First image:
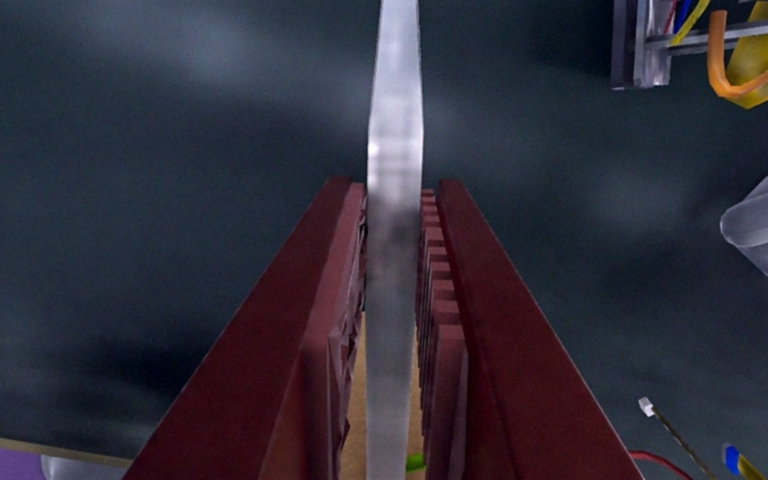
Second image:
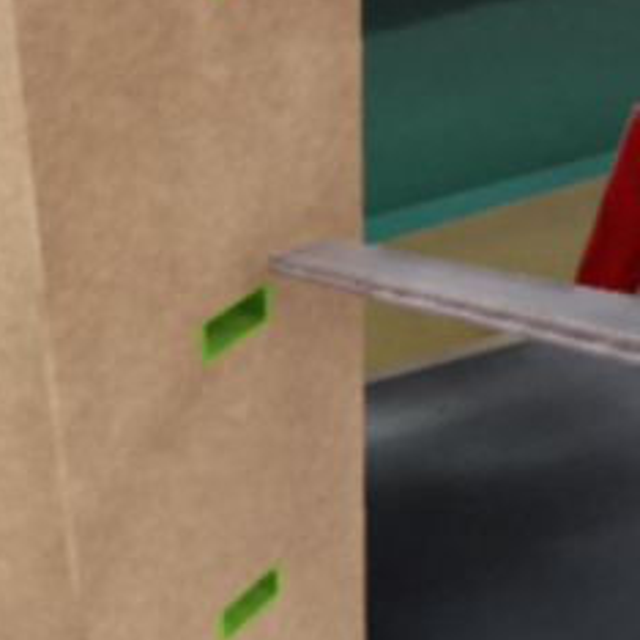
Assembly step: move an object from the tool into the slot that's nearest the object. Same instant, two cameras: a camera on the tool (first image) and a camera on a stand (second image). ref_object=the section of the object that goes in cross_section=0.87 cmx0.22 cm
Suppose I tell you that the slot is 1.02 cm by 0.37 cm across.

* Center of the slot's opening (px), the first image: (402, 465)
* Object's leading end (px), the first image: (385, 478)
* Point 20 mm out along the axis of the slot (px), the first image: (389, 400)
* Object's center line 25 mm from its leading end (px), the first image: (389, 389)
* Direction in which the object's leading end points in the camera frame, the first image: [-0.03, 0.91, 0.41]
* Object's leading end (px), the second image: (298, 255)
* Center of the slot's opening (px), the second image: (236, 321)
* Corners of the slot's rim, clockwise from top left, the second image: (204, 324), (264, 285), (265, 319), (206, 359)
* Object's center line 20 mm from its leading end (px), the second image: (495, 298)
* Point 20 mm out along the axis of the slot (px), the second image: (442, 362)
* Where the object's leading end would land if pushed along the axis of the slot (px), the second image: (257, 248)
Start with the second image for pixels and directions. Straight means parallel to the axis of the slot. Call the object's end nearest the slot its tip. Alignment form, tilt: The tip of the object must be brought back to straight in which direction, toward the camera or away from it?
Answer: The tip must be brought back 10° toward the camera.
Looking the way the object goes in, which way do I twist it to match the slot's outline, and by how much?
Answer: Counterclockwise, 9°
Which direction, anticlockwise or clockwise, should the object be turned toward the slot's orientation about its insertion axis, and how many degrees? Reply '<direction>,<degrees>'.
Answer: anticlockwise,9
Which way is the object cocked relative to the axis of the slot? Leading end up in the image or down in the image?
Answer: Up
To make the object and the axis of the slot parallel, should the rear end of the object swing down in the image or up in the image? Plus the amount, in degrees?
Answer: Up, 4 degrees
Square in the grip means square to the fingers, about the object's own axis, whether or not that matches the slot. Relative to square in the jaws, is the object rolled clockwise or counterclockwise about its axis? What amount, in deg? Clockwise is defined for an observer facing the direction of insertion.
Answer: Clockwise, 1 degree
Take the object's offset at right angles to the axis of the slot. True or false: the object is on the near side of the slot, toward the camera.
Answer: False
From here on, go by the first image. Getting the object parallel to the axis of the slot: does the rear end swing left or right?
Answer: Left
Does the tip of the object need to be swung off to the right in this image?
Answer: Yes.
